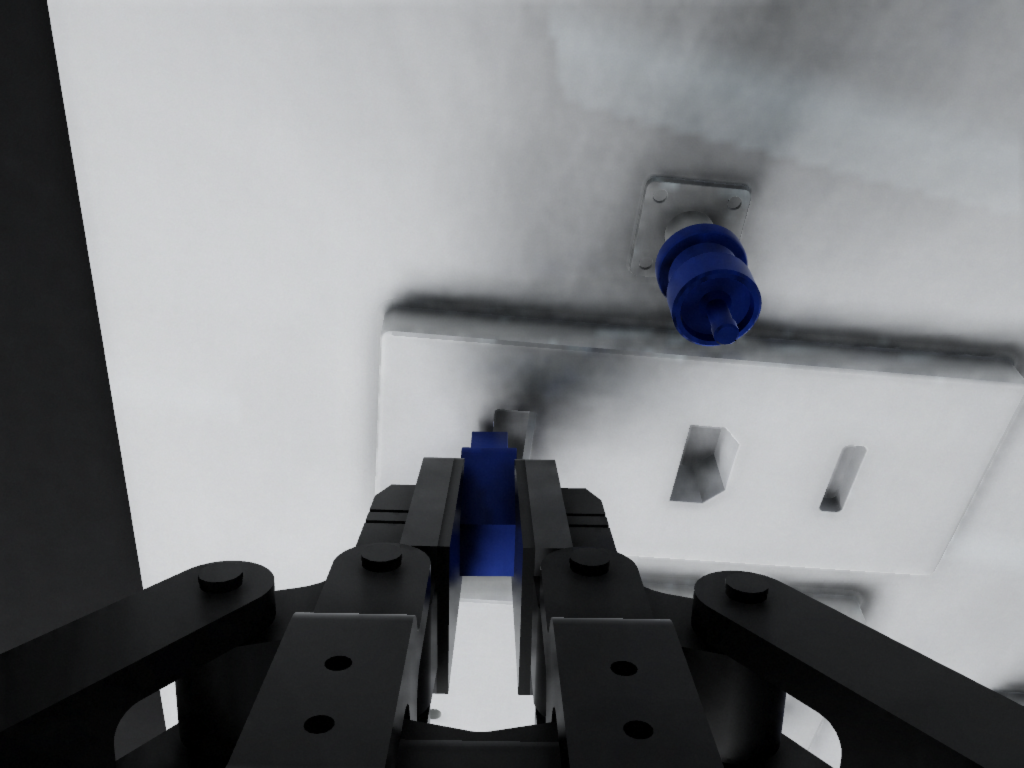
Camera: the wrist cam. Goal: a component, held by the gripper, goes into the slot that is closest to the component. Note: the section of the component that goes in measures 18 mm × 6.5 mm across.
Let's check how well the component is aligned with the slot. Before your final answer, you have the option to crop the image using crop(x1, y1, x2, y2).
crop(340, 330, 660, 650)
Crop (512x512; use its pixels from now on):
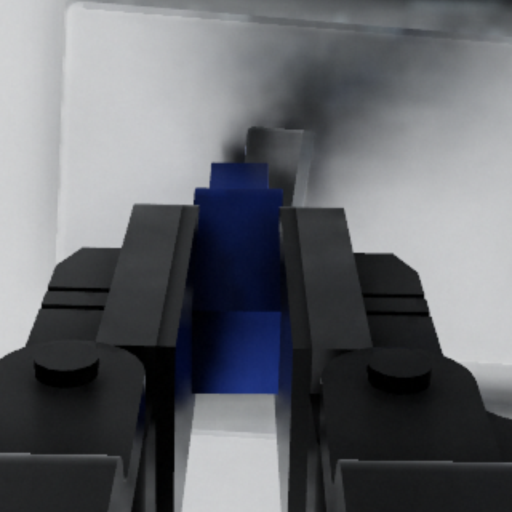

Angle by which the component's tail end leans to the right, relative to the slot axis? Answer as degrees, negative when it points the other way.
0

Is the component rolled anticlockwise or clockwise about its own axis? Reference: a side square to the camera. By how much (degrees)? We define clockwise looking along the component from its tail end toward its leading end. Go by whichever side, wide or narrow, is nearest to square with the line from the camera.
anticlockwise, 1°

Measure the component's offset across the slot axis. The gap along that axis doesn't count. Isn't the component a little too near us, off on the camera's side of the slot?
No

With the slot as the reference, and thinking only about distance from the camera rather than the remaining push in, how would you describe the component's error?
Further from the camera than the target

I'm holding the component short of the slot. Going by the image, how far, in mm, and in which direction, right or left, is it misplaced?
3.9 mm, left

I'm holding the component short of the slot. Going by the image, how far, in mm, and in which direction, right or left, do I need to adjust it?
3.9 mm, right

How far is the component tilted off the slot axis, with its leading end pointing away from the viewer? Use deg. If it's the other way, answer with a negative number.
14

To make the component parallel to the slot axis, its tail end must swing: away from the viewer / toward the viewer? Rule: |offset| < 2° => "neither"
away

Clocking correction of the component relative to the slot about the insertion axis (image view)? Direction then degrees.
CW 5 deg

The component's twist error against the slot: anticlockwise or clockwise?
The twist error is anticlockwise.

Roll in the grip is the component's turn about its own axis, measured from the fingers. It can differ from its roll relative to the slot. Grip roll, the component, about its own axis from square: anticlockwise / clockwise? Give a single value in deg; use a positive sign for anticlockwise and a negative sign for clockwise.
1
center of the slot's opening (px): (272, 196)
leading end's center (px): (239, 233)
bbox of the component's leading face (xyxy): [211, 162, 268, 302]
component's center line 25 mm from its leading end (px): (235, 347)
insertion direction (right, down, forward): [-0.02, -0.58, 0.82]
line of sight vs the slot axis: 39°
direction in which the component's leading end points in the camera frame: [-0.01, -0.36, 0.93]
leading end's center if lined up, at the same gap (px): (272, 217)
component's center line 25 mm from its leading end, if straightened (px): (238, 394)
